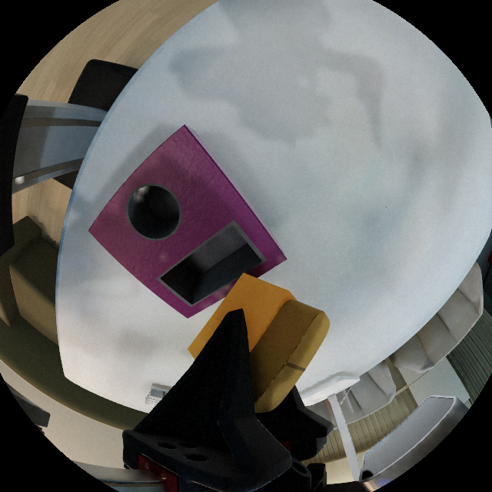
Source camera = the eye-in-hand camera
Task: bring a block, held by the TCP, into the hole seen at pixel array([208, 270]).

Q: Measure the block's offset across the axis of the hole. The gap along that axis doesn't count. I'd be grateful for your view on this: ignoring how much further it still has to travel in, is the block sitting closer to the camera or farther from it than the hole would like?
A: farther
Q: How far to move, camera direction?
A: 27 mm toward the camera.
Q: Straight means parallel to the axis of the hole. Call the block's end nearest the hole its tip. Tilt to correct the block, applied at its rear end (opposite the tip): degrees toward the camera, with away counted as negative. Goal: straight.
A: -19.9°
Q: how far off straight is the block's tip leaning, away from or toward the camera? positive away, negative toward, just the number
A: +19.9°
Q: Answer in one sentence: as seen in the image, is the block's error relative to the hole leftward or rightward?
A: Its error is rightward.
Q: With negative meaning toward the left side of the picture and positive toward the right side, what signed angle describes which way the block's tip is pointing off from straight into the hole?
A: -30.5°
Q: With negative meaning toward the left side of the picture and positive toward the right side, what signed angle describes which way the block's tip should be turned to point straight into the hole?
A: +30.5°
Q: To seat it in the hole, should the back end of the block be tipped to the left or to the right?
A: left
